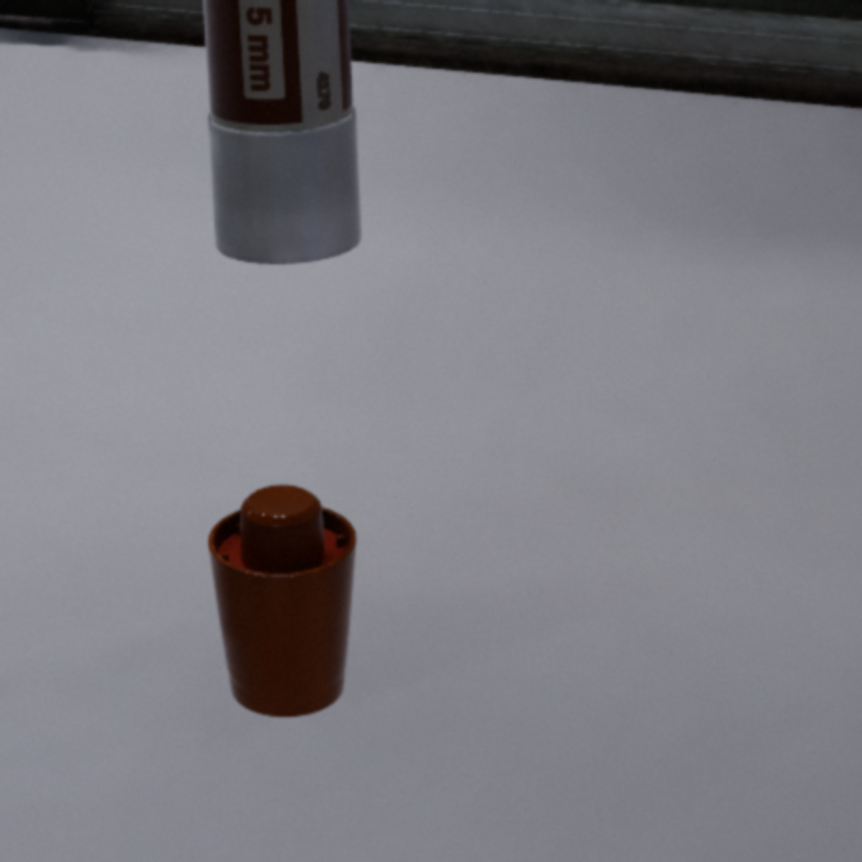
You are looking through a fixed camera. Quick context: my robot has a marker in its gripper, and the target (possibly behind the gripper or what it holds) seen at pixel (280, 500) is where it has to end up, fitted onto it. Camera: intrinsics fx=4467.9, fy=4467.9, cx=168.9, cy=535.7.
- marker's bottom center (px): (288, 242)
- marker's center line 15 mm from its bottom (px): (282, 124)
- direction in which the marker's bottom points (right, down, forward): [0.06, 0.93, 0.36]
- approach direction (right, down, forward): [0.04, 0.86, 0.50]
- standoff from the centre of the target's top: 36.1 mm
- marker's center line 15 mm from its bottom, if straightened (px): (284, 131)
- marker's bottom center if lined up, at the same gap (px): (271, 244)
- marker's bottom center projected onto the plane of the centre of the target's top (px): (297, 499)

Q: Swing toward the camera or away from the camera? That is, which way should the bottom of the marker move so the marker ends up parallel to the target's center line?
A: away

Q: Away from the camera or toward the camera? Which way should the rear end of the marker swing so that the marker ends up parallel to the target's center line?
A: toward

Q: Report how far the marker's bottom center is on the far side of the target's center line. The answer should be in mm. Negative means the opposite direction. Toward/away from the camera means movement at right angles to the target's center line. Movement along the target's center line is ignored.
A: 0.2

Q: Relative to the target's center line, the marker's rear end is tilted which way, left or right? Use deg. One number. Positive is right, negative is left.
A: -1

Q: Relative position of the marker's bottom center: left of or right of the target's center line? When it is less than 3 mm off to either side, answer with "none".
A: none

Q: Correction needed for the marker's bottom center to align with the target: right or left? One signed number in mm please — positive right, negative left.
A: -2.1
